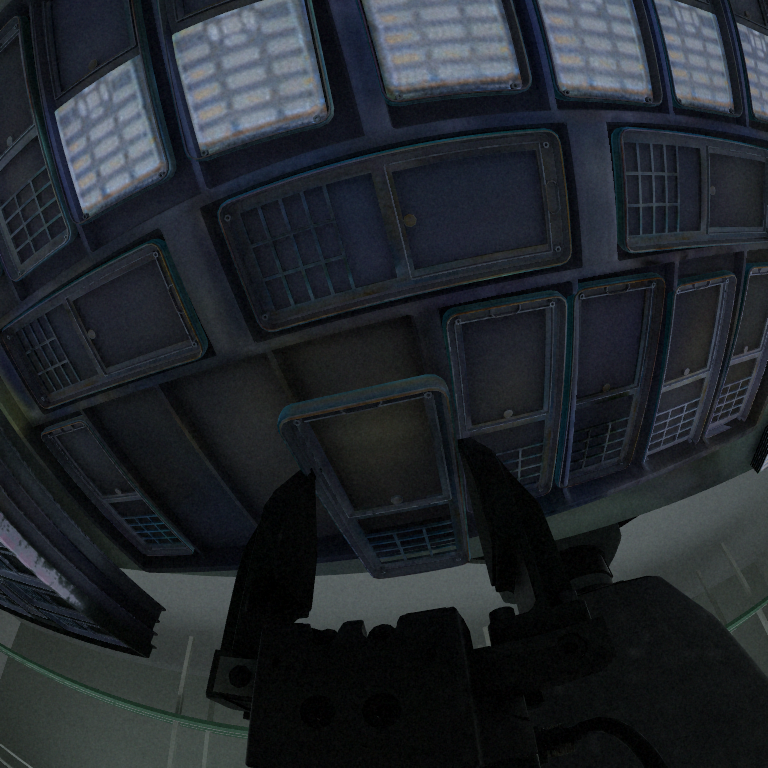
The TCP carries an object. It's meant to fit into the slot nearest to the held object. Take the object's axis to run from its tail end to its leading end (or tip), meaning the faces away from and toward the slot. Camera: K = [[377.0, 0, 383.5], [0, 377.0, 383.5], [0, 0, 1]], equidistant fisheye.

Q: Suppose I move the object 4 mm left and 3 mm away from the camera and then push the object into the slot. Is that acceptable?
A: Not yet. Tilt the object's tail end 5° toward the camera, pivoting on its leading end. Then make that move, and slide it straight in.
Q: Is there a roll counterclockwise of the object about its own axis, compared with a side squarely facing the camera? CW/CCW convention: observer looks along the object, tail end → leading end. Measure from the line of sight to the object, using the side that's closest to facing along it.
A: Yes
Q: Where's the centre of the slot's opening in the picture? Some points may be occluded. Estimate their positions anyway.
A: (385, 455)
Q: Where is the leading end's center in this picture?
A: (397, 501)
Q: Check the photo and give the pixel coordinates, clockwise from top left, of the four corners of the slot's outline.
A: (270, 350), (413, 310), (461, 521), (368, 541)
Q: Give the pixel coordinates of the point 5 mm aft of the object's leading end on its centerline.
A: (398, 510)
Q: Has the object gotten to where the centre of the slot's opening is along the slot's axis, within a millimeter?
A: No
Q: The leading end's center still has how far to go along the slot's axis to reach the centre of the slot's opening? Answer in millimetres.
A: 32 mm
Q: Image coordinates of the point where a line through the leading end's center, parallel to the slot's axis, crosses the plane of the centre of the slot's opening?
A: (392, 450)
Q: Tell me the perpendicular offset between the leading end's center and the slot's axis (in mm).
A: 5
